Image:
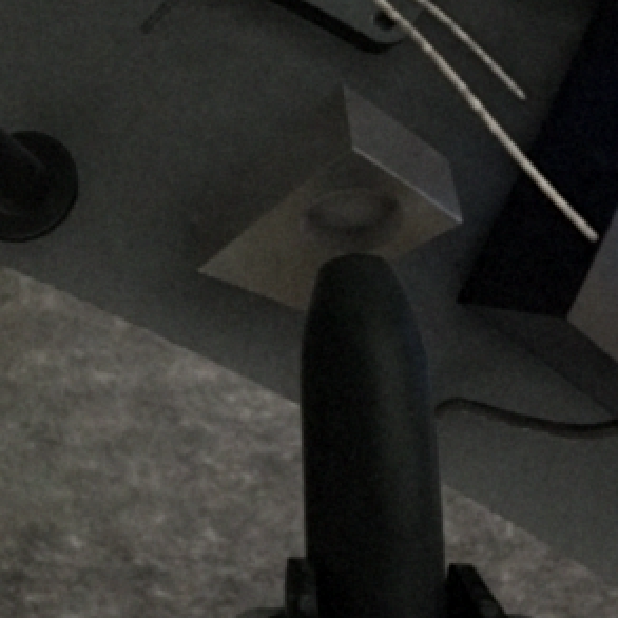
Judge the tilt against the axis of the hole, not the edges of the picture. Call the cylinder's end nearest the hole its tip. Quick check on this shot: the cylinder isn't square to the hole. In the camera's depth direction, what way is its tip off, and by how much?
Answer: Toward the camera, 4°
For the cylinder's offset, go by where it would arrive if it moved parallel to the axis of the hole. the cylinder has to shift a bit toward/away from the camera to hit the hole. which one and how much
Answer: toward, 7.5 mm
